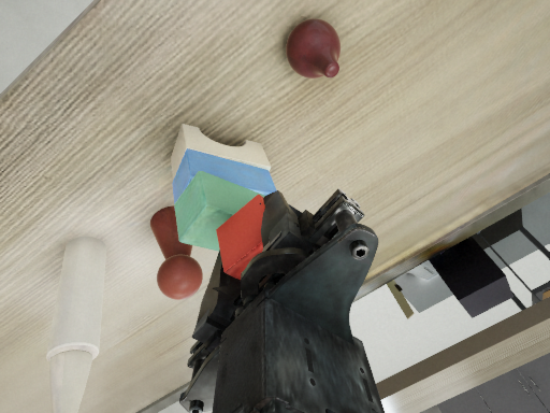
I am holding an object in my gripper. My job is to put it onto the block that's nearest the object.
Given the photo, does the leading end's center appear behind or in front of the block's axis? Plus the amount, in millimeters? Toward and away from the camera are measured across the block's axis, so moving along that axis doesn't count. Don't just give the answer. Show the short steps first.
Leading end at [255, 224], block at [237, 237]
Gap along the axis ≈ 5.2 mm
Pushed straight on, it lands at [253, 217]
Its miss has a component of 14.9 px toward the viewer
Scale that way ≈ 1.21 px/mm
Offset = 14.9 / 1.21 = 12.3 mm
So: 12.3 mm in front

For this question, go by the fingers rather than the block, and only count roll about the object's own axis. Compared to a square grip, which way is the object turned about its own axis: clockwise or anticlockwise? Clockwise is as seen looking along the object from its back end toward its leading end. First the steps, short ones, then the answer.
Across its leading end, its midline runs from [236, 242] to [276, 206]
Square in the fingers, that would run from [239, 243] to [273, 204]
So it's rolled about 9° clockwise
So: Clockwise

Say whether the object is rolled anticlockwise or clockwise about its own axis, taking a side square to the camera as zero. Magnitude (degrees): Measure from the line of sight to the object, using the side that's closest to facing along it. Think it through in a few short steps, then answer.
Across its leading end, its midline runs from [236, 242] to [276, 206]
Square to the camera, that would run from [228, 233] to [282, 215]
So it's rolled about 30° anticlockwise
So: 30° anticlockwise

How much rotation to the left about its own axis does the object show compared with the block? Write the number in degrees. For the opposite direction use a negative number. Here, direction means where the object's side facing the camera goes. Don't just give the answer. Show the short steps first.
Across its leading end, its midline runs from [236, 242] to [276, 206]
Matched to the block, that would run from [240, 243] to [272, 204]
So it's rolled about 11° to the right
So: -11

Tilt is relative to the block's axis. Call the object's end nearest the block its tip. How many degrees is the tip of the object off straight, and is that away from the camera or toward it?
7°, away from the camera

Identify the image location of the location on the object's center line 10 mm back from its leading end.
[260, 237]

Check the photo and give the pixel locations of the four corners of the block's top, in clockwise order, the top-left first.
[206, 205], [291, 233], [262, 263], [177, 242]

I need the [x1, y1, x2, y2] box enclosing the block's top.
[177, 205, 291, 263]

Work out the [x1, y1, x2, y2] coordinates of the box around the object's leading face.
[215, 191, 294, 253]

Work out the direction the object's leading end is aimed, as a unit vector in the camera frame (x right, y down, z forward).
[-0.25, -0.59, 0.76]

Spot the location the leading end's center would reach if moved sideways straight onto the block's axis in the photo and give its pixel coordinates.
[239, 245]
